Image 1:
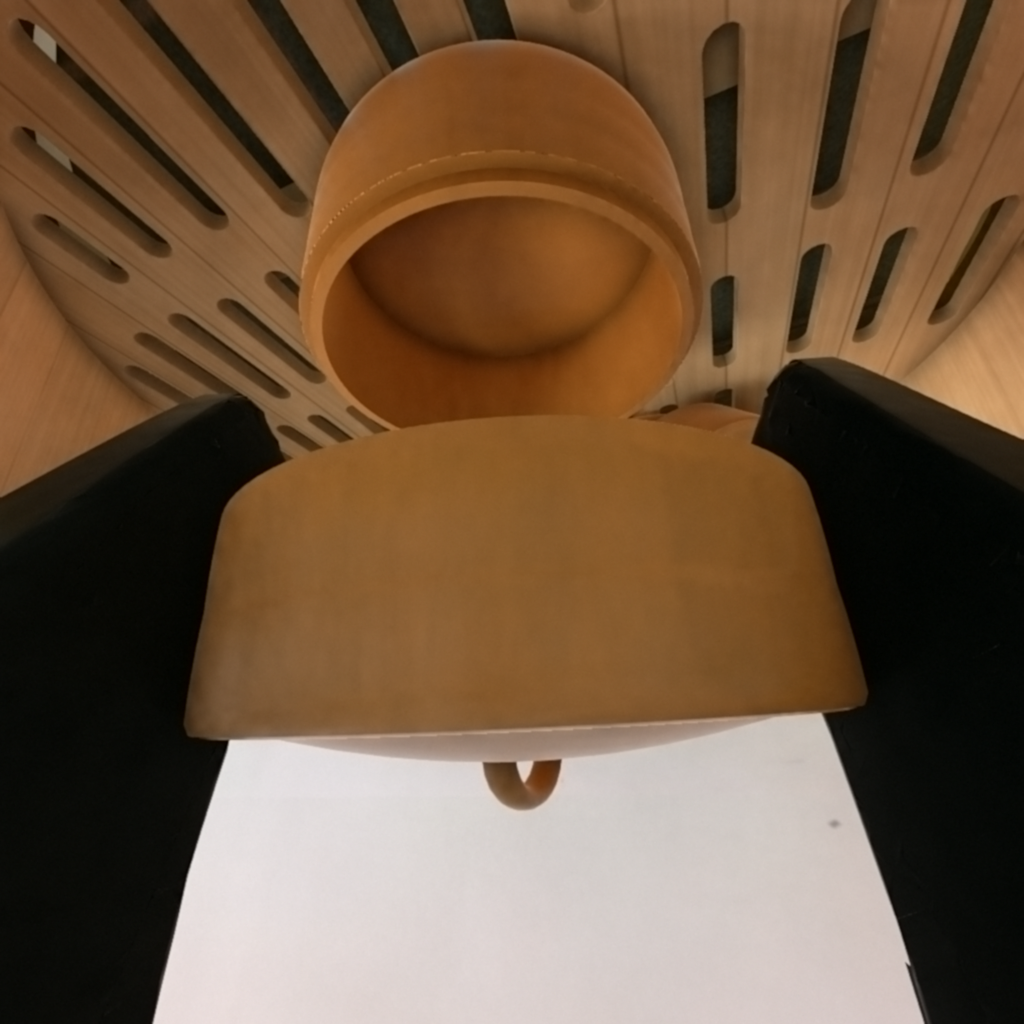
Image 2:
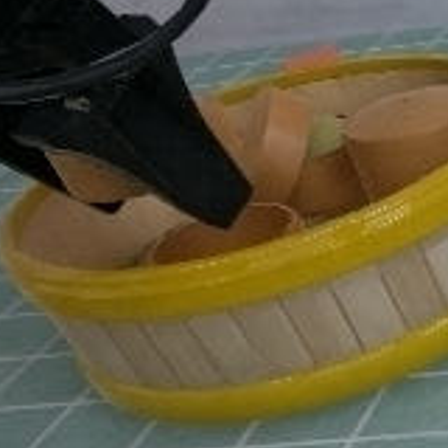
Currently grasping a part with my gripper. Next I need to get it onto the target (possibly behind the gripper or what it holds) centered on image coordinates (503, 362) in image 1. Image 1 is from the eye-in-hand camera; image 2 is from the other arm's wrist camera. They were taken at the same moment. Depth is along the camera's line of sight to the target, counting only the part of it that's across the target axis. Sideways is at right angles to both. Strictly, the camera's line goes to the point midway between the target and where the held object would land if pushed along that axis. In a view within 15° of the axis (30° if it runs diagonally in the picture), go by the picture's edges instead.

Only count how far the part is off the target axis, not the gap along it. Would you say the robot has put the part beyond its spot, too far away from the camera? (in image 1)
No

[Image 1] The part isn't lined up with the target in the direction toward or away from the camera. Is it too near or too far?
Too near

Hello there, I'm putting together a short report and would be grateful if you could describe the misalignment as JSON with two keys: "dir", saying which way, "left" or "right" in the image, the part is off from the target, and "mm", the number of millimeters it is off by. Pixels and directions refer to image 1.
{"dir": "right", "mm": 0.8}

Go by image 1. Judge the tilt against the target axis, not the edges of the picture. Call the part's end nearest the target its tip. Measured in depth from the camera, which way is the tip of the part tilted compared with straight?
Toward the camera

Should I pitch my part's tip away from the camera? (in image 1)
Yes.
